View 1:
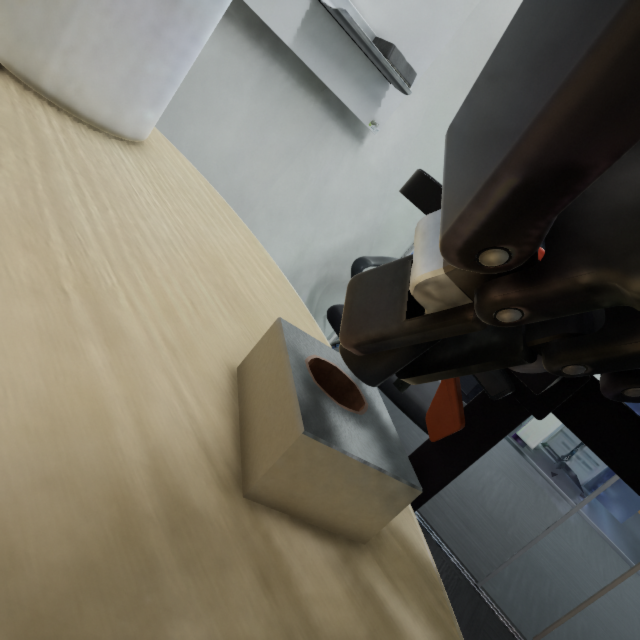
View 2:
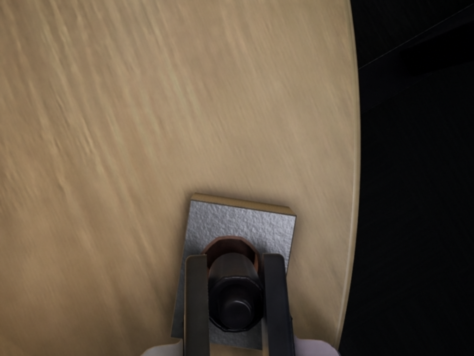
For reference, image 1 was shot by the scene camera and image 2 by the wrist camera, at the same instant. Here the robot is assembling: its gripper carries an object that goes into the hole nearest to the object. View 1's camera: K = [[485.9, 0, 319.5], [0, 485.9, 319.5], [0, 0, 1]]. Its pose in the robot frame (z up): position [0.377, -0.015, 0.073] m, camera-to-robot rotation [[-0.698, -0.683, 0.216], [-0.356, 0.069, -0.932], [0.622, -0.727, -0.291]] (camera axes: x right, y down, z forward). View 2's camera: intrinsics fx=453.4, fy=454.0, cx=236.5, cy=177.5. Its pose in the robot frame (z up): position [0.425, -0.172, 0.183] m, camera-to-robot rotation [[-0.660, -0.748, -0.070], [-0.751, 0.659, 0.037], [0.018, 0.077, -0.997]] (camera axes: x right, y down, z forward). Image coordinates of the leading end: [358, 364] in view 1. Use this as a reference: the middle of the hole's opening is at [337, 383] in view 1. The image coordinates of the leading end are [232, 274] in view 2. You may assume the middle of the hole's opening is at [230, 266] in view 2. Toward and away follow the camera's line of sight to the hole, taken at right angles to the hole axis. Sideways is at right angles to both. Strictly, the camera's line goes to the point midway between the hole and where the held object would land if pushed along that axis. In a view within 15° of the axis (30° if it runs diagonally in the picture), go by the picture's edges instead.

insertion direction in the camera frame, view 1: [-0.62, 0.73, 0.29]
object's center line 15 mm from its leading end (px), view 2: [234, 293]
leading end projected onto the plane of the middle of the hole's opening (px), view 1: [339, 385]
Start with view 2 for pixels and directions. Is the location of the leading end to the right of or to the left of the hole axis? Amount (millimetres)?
right, 0.7 mm
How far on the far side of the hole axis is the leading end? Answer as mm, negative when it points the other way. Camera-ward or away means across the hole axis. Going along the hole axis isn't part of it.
0.5
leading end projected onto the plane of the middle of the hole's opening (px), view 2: [232, 267]
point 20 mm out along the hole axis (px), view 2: [230, 283]
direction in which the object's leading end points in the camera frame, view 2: [-0.06, -0.19, 0.98]
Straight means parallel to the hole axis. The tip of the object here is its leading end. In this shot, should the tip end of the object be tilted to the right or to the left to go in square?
It should be tilted to the right.
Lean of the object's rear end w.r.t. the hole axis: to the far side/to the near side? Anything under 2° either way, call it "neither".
far side
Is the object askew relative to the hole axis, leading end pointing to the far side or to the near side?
near side
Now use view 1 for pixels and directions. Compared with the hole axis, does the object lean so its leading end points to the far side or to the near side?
far side
